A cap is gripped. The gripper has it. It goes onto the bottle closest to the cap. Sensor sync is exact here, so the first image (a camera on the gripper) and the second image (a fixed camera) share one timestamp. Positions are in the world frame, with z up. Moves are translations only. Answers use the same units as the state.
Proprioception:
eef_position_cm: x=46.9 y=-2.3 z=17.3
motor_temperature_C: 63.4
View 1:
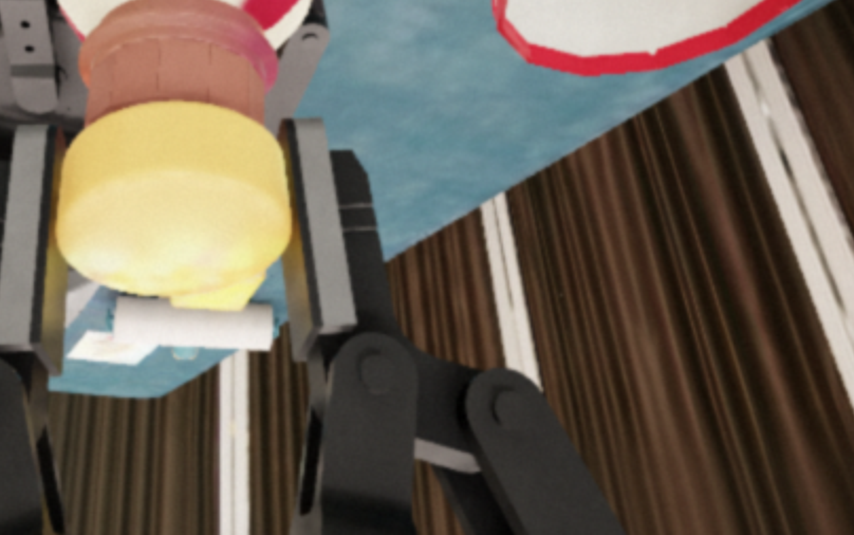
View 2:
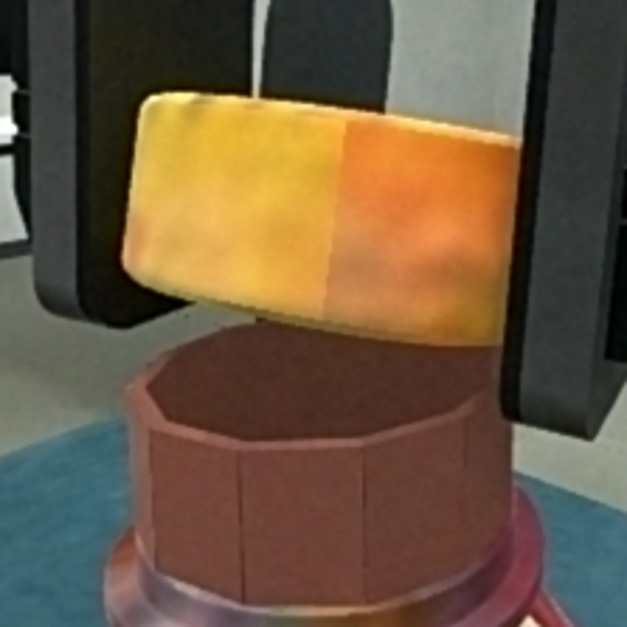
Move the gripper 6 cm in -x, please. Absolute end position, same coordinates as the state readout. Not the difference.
x=40.9 y=-2.3 z=17.3
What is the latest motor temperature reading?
63.4 C
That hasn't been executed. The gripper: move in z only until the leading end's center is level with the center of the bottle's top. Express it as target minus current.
x=0.0 y=0.0 z=-0.5
